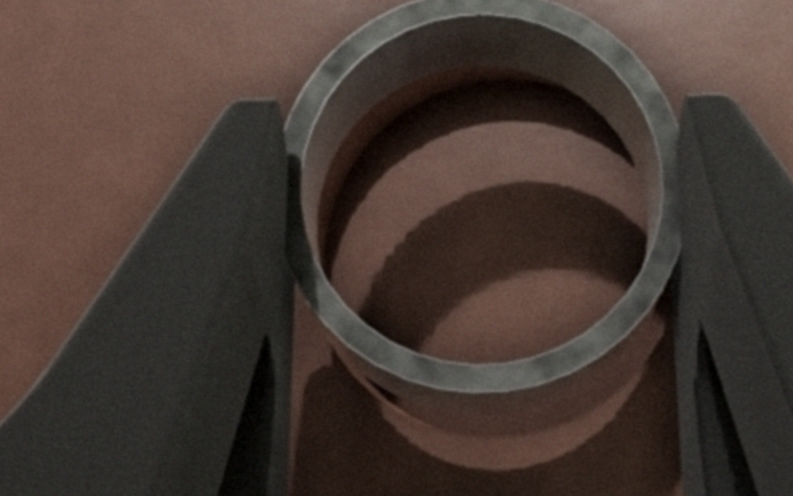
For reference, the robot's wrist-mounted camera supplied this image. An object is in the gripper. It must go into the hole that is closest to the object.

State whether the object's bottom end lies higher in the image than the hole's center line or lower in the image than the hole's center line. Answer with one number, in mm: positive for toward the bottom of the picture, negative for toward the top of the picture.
-0.2

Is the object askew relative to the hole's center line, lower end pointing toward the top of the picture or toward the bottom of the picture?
down

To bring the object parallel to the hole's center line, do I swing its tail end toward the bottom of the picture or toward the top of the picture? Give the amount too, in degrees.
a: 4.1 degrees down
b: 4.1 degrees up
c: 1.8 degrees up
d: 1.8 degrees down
a

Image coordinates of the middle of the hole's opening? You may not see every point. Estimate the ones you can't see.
(494,243)

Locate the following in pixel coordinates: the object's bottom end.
(482,222)

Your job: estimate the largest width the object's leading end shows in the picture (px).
381 px

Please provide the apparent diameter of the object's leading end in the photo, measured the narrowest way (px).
369 px

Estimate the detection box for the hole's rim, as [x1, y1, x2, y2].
[307, 60, 683, 436]

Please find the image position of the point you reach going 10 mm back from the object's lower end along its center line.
(481,187)

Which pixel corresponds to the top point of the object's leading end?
(483,42)

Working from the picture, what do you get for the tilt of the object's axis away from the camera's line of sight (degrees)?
13.5 degrees

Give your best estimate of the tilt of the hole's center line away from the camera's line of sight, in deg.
10.8 degrees

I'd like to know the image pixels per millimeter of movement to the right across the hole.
13.0

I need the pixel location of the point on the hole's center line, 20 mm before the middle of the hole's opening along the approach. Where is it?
(460,196)

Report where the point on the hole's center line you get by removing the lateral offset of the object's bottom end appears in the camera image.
(481,225)

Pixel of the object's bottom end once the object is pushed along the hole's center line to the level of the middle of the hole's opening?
(495,241)
